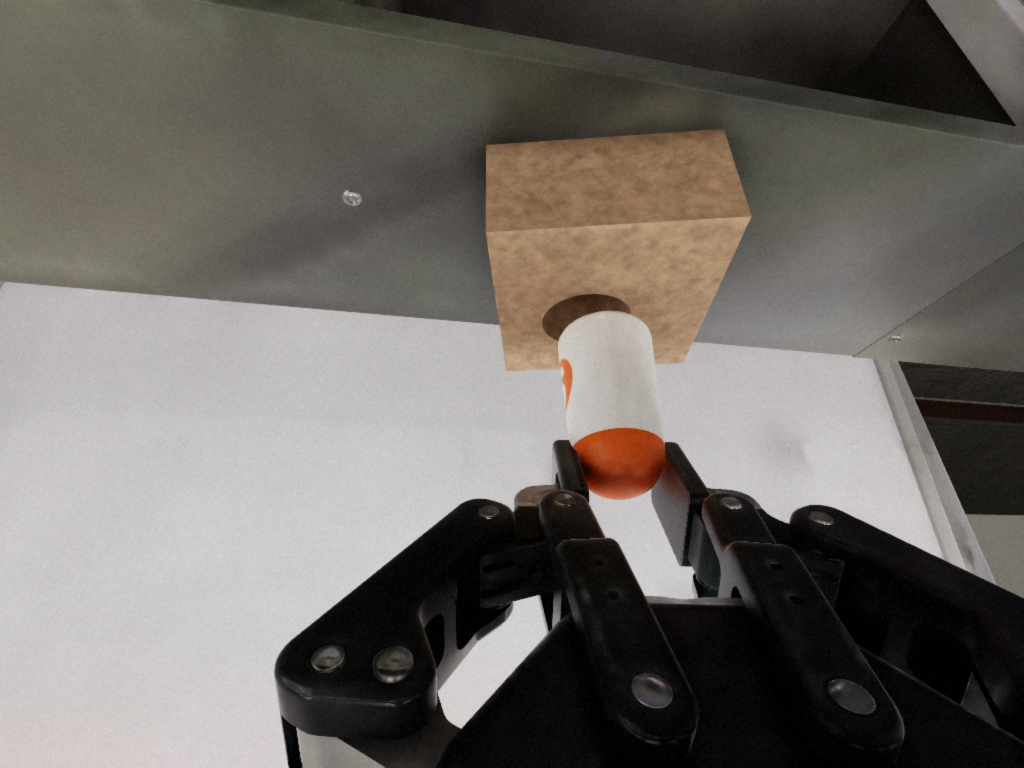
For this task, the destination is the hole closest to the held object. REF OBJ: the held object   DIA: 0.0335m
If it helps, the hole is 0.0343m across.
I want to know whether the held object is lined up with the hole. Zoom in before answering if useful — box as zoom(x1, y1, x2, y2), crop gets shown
zoom(370, 130, 790, 550)
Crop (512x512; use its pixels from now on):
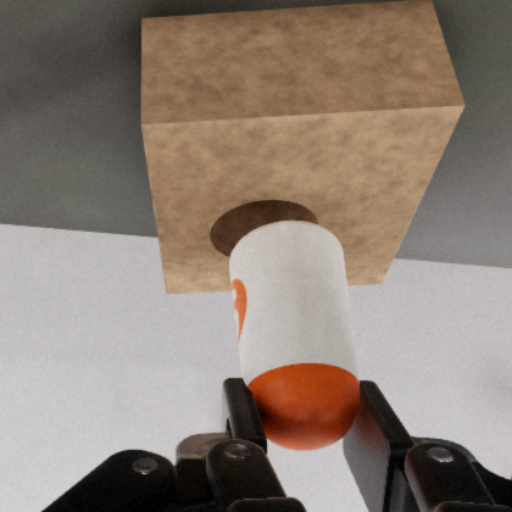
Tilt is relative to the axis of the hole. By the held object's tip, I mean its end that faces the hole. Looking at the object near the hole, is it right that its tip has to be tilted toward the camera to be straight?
Yes
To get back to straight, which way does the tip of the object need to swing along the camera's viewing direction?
Toward the camera
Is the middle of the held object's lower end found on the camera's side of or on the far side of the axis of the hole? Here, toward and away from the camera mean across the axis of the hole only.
camera's side
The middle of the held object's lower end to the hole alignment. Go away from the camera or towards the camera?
away
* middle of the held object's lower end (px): (284, 255)
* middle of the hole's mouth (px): (263, 233)
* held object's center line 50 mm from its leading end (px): (302, 404)
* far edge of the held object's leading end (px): (287, 287)
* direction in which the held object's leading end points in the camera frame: [0.01, -0.81, 0.59]
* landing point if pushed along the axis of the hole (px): (280, 220)
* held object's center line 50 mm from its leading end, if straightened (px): (303, 415)
